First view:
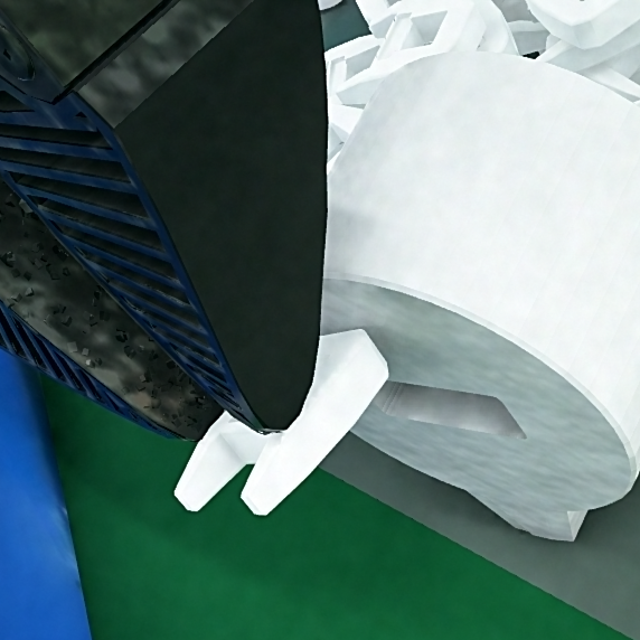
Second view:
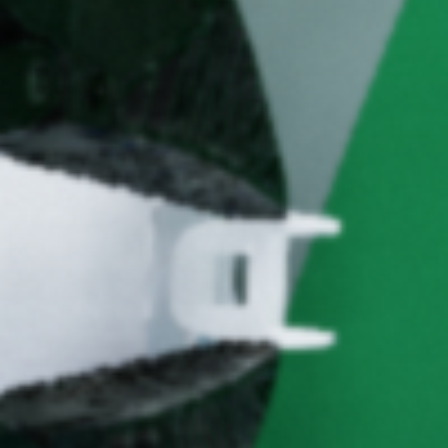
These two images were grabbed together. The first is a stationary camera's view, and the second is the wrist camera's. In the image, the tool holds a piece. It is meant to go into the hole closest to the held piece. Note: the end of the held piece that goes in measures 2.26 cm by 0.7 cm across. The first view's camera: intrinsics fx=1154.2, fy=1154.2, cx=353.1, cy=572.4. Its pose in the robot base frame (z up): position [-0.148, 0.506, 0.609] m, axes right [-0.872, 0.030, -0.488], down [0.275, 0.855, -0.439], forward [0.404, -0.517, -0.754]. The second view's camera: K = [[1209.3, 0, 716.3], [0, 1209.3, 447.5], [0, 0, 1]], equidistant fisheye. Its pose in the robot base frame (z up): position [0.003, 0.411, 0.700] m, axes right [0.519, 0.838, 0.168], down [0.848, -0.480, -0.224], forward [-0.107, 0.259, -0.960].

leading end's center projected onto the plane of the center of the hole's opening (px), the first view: (357, 342)
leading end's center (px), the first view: (353, 350)
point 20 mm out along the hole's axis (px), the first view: (378, 525)
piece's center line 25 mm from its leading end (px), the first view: (235, 470)

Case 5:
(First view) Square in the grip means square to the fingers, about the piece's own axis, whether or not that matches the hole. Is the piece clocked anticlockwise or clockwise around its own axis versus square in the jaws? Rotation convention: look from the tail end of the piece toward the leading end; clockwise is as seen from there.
clockwise
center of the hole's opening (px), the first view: (437, 406)

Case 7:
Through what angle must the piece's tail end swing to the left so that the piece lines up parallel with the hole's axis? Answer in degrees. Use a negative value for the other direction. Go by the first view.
-14

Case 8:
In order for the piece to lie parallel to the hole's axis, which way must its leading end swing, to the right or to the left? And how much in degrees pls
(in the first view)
left, 14°

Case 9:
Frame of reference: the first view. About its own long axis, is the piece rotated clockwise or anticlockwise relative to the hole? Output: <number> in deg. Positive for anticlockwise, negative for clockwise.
18
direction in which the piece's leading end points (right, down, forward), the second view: [-0.99, -0.07, 0.12]
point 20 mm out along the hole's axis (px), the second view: (297, 280)
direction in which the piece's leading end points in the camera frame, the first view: [0.62, -0.70, 0.36]

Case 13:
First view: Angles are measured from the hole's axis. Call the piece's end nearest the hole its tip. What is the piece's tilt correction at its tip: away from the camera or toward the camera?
The tip needs 8° toward the camera.
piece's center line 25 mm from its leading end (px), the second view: (303, 281)
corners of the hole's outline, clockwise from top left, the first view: (350, 374), (498, 397), (529, 440), (385, 415)

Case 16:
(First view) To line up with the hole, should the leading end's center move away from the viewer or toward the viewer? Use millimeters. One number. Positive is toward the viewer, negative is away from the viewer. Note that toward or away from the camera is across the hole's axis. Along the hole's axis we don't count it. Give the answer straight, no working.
-7
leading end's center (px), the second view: (179, 278)
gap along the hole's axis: 1 mm
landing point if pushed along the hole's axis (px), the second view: (172, 278)
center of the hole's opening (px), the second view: (196, 276)

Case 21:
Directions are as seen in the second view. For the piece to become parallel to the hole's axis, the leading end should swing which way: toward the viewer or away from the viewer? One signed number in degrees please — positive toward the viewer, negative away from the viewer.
16

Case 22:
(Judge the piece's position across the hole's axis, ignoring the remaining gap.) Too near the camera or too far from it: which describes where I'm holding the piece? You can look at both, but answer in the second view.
Too near the camera.

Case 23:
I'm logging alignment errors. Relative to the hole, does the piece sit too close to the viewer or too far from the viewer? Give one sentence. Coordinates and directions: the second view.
It sits too close to the viewer.
